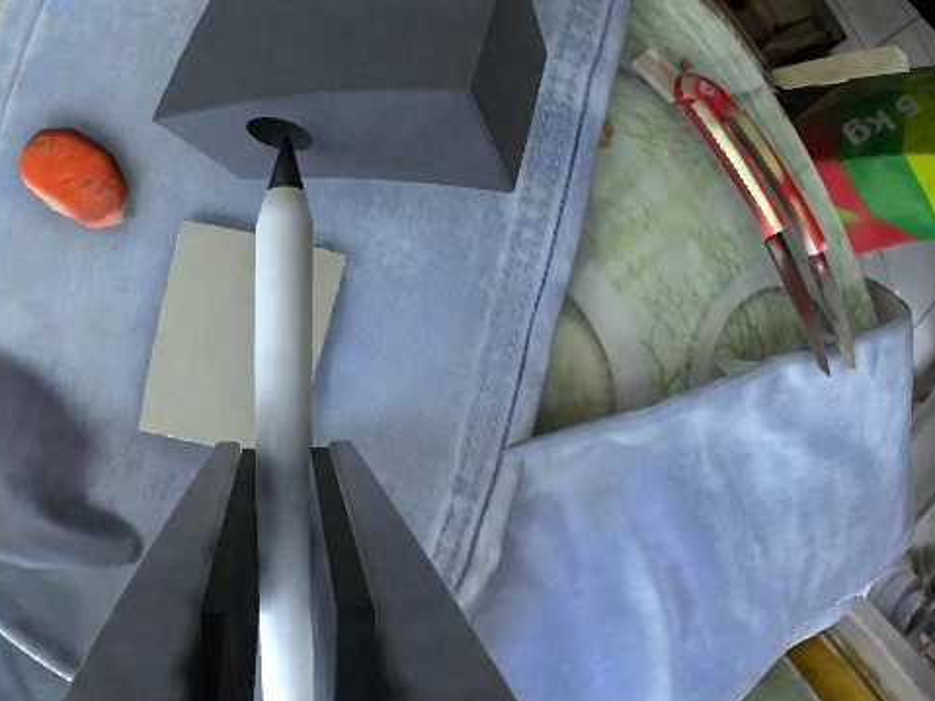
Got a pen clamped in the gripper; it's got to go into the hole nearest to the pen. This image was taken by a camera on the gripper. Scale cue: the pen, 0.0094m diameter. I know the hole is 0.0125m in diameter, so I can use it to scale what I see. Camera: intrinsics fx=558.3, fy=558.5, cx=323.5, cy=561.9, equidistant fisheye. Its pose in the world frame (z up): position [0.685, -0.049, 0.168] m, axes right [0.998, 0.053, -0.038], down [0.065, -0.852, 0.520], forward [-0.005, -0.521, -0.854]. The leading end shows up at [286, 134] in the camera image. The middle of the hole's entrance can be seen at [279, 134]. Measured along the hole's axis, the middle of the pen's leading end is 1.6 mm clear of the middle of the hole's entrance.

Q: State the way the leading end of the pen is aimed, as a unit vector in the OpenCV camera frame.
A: [0.00, -0.96, -0.28]

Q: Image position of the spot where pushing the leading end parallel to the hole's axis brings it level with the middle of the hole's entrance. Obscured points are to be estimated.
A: [289, 127]

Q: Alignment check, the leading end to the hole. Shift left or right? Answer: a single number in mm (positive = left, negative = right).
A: 1

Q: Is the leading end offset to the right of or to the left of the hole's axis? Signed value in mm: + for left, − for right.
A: -1

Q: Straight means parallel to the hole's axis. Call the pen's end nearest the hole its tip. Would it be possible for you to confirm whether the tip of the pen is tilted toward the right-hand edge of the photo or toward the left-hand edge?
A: It is tilted toward the left-hand edge.

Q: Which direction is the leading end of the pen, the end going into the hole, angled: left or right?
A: left

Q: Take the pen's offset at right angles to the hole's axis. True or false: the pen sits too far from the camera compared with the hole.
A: False

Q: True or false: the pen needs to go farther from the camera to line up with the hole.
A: True

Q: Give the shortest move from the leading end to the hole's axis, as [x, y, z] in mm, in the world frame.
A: [-2.1, -0.7, -3.7]

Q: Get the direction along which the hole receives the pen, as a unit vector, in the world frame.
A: [0.22, 0.93, -0.29]

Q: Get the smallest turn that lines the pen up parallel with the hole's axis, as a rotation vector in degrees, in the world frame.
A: [-2, -4, -15]

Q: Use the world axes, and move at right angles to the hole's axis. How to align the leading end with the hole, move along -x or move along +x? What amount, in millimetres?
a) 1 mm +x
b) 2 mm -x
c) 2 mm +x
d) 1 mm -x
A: b
